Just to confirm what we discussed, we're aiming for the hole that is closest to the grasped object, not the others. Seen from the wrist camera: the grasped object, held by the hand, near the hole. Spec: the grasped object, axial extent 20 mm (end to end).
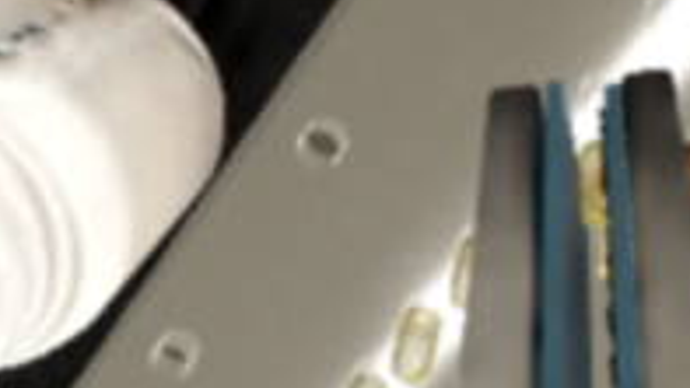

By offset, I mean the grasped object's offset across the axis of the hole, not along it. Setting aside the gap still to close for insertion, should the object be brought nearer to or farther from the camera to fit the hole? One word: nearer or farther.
nearer
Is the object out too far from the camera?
Yes
